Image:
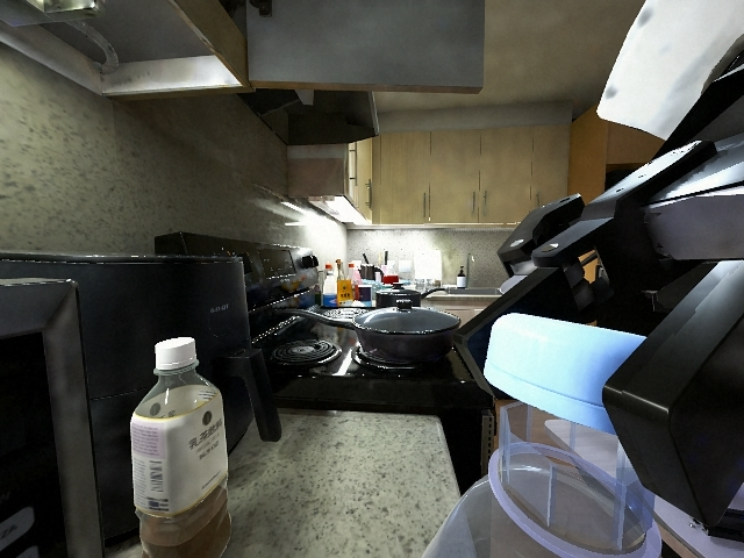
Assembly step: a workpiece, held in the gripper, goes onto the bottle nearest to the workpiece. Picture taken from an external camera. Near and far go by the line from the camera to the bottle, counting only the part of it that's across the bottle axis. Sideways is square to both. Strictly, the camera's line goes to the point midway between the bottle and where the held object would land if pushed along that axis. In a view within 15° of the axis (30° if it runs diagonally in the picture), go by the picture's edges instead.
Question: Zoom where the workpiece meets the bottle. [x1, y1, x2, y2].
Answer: [410, 180, 730, 500]
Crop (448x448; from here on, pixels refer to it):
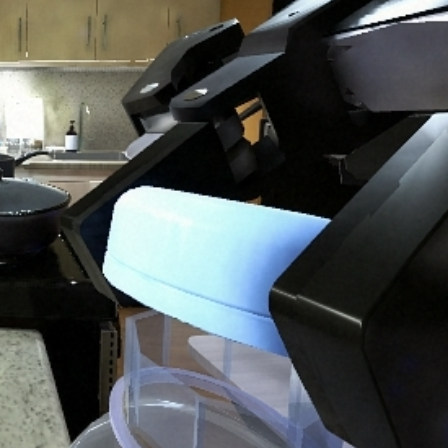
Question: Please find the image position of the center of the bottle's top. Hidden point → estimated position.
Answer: (217, 352)
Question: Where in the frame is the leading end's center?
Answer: (213, 304)
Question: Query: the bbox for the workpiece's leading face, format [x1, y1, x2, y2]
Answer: [102, 266, 370, 369]
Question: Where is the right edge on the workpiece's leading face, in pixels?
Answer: (367, 354)
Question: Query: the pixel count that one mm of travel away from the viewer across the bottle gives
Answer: 3.4
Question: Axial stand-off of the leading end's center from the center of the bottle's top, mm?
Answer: 7.5 mm
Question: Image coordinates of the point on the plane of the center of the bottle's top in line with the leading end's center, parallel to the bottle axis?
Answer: (210, 349)
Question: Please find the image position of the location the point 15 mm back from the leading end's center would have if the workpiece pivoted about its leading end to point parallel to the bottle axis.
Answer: (217, 210)
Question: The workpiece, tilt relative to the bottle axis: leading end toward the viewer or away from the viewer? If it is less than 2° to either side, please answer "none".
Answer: Toward
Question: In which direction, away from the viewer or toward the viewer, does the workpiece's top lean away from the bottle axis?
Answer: Away
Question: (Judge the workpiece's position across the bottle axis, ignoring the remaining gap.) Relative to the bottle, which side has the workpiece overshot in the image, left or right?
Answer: Left
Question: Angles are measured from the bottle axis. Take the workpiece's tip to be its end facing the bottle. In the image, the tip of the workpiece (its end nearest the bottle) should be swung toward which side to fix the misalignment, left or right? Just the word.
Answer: right
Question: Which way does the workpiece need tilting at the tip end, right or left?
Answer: Right
